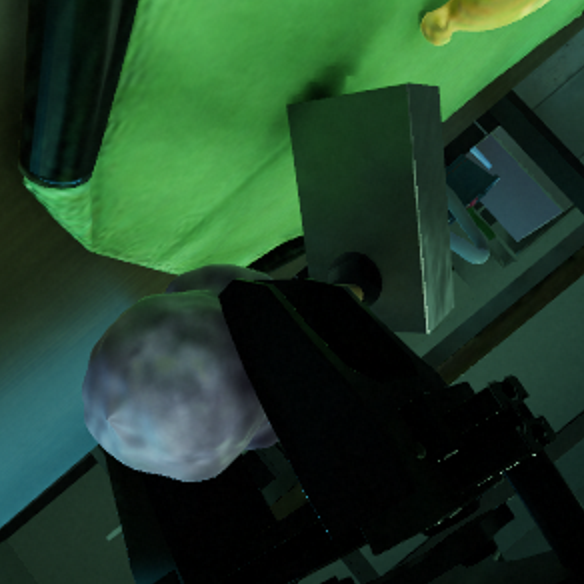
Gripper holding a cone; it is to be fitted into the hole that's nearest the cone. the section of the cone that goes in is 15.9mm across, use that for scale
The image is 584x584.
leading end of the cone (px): (356, 292)
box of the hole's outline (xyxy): [327, 251, 381, 309]
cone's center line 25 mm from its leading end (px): (314, 313)
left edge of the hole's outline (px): (326, 277)
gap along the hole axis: 1.4 mm
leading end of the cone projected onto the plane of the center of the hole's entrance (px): (358, 291)
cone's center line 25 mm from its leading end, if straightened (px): (317, 318)
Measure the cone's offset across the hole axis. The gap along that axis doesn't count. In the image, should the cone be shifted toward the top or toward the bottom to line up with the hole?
Toward the top
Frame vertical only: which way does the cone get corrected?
Toward the top
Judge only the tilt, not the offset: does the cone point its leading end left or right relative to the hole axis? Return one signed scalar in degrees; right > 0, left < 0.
+2.2
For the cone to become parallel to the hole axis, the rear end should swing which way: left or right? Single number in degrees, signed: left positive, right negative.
-2.2
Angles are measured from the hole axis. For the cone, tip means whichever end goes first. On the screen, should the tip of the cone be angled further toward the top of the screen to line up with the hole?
Yes
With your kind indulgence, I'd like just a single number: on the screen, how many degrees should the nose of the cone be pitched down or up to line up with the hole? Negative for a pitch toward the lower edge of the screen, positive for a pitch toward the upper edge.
+2.4°
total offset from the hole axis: 3.5 mm
